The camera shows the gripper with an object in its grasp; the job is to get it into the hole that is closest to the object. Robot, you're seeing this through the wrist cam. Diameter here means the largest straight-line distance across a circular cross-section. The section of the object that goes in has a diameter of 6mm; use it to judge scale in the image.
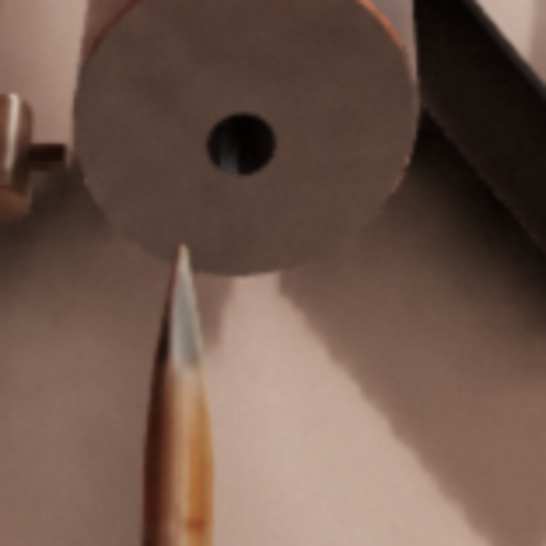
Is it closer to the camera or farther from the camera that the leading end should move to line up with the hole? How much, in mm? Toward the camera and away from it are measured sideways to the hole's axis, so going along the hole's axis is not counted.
0 mm
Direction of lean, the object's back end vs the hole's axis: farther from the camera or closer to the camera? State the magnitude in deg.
26° farther
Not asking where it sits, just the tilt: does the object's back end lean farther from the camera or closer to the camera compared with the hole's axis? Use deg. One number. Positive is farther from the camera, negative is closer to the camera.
+26
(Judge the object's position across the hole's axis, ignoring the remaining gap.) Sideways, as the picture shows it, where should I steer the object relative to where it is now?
Further right
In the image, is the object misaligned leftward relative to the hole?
Yes
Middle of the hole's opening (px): (241, 145)
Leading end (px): (181, 247)
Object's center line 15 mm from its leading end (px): (178, 400)
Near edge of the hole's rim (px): (244, 113)
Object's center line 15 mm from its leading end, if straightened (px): (172, 367)
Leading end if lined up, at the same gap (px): (237, 252)
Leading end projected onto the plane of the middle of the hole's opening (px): (188, 139)
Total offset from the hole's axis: 6 mm
